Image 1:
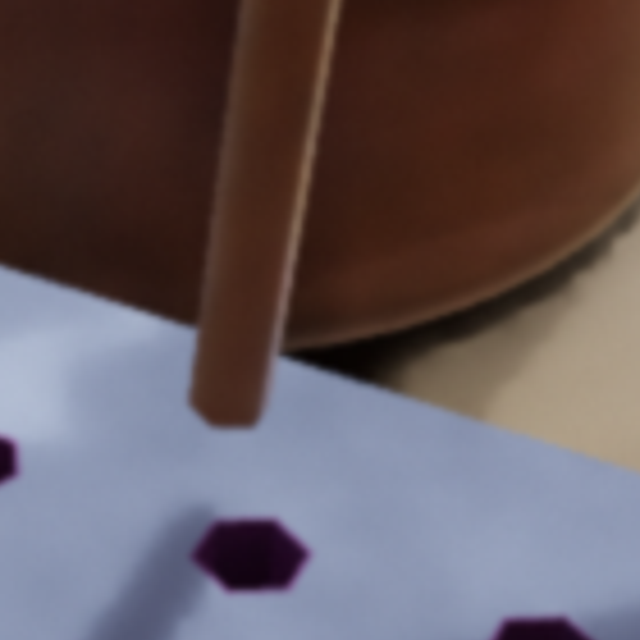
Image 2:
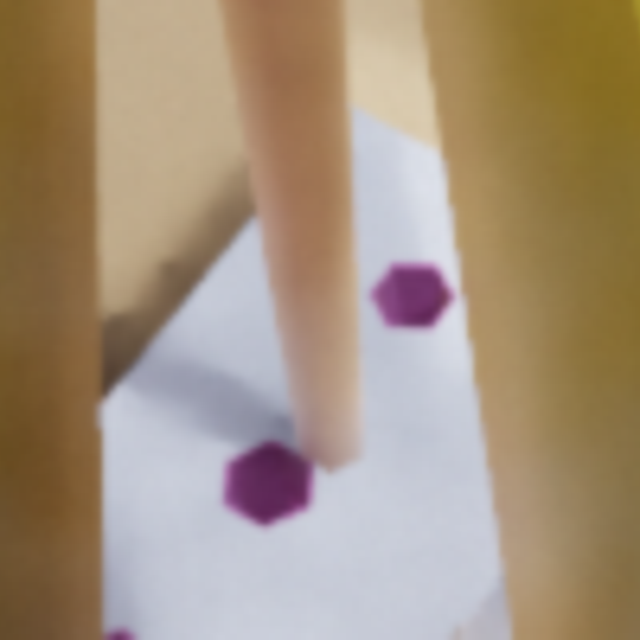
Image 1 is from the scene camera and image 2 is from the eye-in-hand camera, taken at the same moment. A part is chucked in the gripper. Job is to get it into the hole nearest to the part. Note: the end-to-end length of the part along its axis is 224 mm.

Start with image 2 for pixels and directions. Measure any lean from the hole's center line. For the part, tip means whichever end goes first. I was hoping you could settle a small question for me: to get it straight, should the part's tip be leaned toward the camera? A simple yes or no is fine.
Yes
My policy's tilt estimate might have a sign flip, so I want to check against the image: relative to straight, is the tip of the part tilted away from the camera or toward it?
The tip is tilted away from the camera.
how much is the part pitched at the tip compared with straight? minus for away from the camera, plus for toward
-5°
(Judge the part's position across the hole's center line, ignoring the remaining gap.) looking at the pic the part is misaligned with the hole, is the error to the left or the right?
to the right
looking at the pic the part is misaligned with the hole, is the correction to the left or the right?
to the left
